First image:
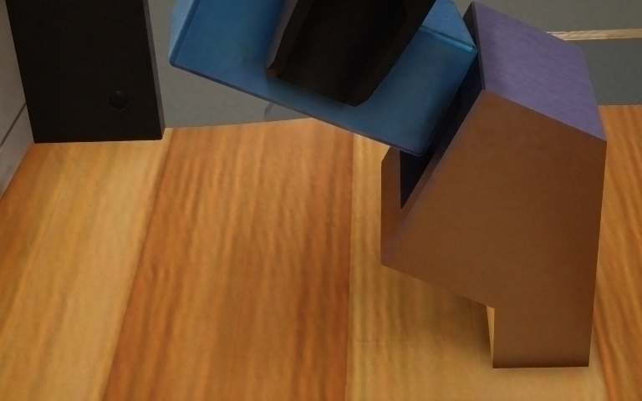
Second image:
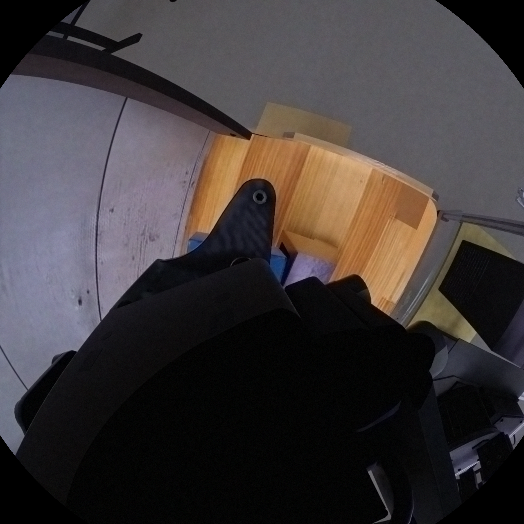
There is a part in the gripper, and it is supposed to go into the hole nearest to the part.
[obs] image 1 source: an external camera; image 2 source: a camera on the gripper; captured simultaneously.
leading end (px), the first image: (441, 79)
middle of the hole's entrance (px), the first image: (429, 125)
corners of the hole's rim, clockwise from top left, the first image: (456, 41), (463, 105), (400, 211), (399, 142)
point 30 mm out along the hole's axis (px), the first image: (311, 76)
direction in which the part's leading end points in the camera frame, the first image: [0.91, 0.32, 0.27]
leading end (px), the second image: (277, 271)
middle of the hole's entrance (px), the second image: (278, 266)
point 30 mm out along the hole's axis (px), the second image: (239, 255)
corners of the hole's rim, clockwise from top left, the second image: (281, 241), (290, 256), (273, 294), (268, 274)
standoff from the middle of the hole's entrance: 2.7 mm
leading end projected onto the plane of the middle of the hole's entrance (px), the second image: (281, 272)
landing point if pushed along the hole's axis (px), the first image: (451, 84)
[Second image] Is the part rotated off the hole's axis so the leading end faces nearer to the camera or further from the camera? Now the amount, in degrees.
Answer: 1 degree nearer
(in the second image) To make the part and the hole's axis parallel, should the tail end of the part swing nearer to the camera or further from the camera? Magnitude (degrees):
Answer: 1 degree nearer
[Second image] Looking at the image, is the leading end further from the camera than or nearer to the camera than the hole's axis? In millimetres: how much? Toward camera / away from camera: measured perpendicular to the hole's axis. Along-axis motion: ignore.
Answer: 11.0 mm nearer
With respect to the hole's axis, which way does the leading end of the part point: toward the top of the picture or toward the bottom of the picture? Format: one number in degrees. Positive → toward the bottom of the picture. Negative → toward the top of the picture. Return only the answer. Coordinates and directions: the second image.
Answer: -5
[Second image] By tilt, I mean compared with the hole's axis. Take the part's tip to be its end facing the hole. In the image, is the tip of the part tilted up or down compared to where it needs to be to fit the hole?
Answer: up
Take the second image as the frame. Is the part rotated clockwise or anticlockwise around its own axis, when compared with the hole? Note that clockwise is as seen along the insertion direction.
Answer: anticlockwise
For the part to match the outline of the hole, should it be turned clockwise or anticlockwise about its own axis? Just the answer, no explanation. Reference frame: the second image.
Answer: clockwise
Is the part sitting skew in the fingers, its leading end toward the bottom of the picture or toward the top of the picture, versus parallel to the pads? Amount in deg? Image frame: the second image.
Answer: Unclear from this view: probably between 42 degrees up and 24 degrees down. I'd look again from closer, or from another side.
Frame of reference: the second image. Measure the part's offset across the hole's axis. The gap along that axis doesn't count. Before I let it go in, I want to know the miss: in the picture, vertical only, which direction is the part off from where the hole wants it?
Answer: Down
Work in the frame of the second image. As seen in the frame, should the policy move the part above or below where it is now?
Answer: Above
